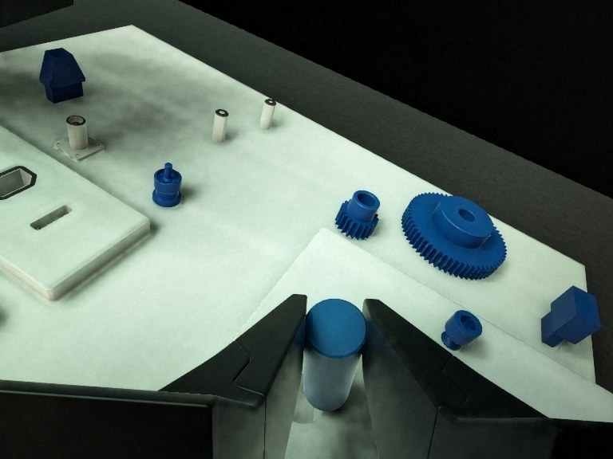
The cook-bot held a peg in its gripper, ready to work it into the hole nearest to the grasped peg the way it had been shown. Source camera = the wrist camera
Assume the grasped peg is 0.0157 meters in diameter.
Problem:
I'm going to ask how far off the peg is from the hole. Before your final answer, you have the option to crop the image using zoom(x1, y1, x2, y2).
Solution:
zoom(210, 230, 410, 430)
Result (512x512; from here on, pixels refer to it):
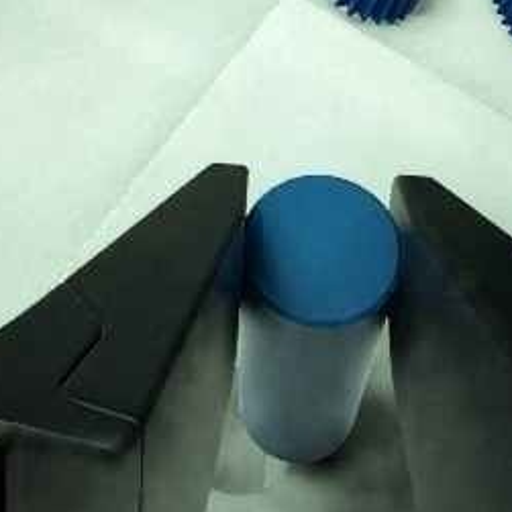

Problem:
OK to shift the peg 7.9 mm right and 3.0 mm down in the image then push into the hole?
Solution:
No. That move goes the wrong way. Tilt the peg's back end 15° right and 7° up in the image, pivoting on its bottom. Shift the peg 7.9 mm left and 3.0 mm down in the image. Then push it straight in.
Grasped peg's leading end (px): (297, 401)
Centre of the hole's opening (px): (234, 426)
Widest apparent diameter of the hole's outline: 133 px
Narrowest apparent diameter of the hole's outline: 117 px
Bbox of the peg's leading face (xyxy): [238, 343, 355, 464]
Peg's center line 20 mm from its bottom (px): (305, 349)
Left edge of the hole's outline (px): (171, 418)
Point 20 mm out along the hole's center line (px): (278, 358)
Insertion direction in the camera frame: [-0.27, 0.68, 0.68]
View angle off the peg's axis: 17°
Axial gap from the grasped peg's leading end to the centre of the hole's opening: 3.0 mm
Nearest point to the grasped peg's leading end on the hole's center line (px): (240, 416)
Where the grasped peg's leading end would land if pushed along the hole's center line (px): (290, 410)
